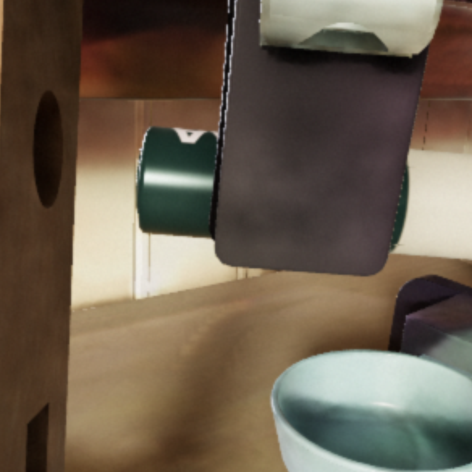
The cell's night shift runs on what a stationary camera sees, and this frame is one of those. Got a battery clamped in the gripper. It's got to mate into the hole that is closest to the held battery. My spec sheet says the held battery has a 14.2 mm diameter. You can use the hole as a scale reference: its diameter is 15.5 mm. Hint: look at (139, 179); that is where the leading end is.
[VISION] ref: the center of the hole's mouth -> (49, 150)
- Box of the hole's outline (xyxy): [33, 90, 62, 208]
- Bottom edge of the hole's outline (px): (48, 208)
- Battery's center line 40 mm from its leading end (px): (435, 204)
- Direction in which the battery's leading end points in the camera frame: [-0.99, -0.08, -0.06]
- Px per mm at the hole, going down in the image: 7.6
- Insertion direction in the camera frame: [-1.00, -0.04, -0.05]
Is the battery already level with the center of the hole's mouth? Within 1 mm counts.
No
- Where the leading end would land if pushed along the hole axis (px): (45, 174)
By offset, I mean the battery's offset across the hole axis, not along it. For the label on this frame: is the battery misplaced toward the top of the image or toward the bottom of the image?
Bottom
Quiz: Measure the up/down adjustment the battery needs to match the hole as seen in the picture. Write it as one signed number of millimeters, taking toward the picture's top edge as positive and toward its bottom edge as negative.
+3.3 mm
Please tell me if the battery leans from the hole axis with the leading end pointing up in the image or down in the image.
Up
